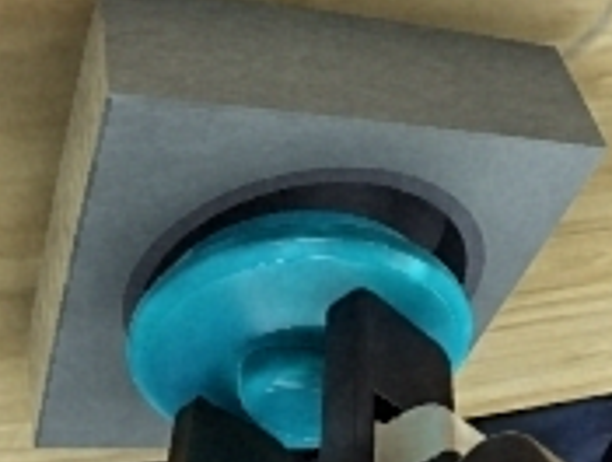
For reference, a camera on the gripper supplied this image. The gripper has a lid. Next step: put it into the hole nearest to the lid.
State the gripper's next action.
Tilt the lid's rear end 4.8 deg to the right and 3.3 deg away from the viewer, pivoting on its leading end. Move the lid 2.2 mm to the right and 3.1 mm away from the viewer. Then guide it straight in.
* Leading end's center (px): (295, 307)
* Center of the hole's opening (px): (306, 298)
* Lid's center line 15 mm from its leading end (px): (303, 380)
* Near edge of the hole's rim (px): (282, 188)
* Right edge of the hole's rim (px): (469, 260)
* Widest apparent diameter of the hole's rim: 332 px
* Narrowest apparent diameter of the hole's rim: 198 px
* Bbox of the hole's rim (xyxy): [142, 182, 465, 391]
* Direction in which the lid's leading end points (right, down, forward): [-0.16, -0.71, 0.69]
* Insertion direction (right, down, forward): [-0.24, -0.73, 0.64]
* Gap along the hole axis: 3.3 mm
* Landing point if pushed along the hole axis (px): (291, 291)
